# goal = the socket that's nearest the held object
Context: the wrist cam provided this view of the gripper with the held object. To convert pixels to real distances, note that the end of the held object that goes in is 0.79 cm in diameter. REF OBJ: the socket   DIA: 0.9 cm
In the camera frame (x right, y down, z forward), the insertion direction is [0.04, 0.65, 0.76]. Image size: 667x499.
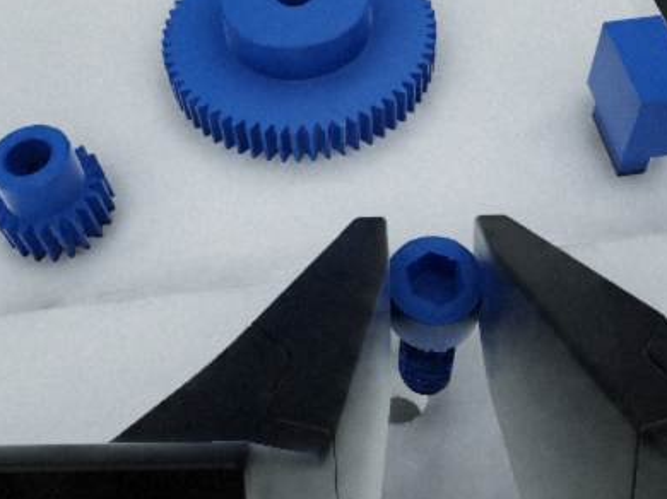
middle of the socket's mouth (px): (398,393)
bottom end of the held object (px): (425,368)
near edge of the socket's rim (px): (396,423)
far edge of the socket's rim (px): (399,365)
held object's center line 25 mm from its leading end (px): (433,288)
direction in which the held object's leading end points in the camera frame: [0.03, 0.66, 0.75]

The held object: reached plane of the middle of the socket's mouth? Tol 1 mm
no
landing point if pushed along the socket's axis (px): (423,388)

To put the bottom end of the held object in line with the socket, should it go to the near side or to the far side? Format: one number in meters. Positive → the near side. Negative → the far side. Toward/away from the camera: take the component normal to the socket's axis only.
0.0011

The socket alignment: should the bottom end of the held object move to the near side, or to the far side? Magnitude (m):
near side, 0.0011 m

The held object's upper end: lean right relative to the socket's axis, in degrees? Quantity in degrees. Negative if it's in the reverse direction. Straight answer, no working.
1

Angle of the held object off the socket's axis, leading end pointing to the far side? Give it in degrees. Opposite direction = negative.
-1

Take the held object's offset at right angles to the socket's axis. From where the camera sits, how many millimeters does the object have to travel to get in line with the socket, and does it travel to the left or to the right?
3.9 mm, to the left

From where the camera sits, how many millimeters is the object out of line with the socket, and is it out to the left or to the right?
3.9 mm, to the right
